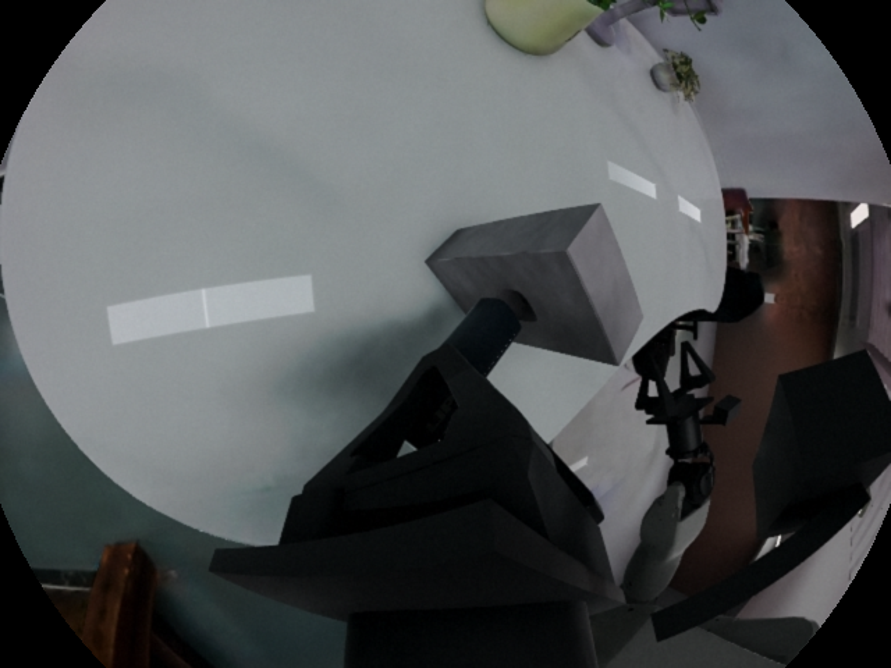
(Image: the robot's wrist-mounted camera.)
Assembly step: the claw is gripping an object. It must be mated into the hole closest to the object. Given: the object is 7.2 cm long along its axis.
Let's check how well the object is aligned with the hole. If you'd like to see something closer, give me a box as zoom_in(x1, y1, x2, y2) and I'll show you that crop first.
zoom_in(360, 180, 630, 450)
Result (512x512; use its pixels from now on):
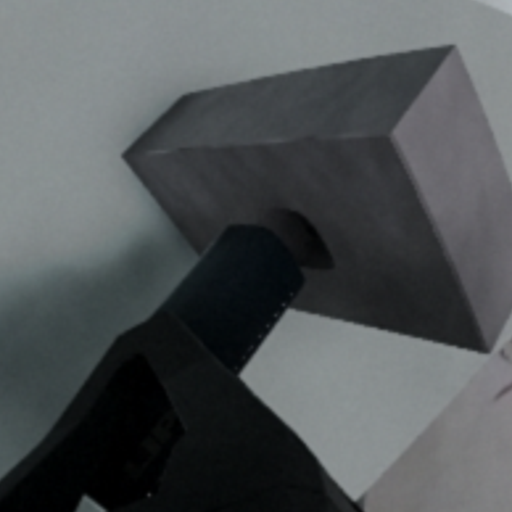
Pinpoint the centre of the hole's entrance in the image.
[297, 239]
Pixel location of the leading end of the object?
[266, 255]
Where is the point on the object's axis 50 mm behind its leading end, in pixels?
[143, 414]
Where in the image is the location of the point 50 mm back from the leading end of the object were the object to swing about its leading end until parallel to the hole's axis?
[136, 412]
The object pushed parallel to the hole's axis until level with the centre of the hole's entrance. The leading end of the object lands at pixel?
[291, 225]
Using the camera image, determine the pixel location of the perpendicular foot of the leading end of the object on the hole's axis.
[273, 269]
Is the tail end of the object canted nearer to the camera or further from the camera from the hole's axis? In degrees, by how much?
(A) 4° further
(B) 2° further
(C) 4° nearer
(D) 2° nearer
C
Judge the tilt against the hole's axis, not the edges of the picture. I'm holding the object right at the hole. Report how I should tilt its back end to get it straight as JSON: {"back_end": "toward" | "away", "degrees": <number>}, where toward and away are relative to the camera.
{"back_end": "away", "degrees": 4}
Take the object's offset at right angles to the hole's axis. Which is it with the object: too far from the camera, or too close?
Too close to the camera, 4 mm.
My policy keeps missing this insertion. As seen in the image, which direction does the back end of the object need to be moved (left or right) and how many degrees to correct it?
Left, 2 degrees
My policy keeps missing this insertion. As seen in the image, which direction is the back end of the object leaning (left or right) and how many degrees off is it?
Right, 2 degrees
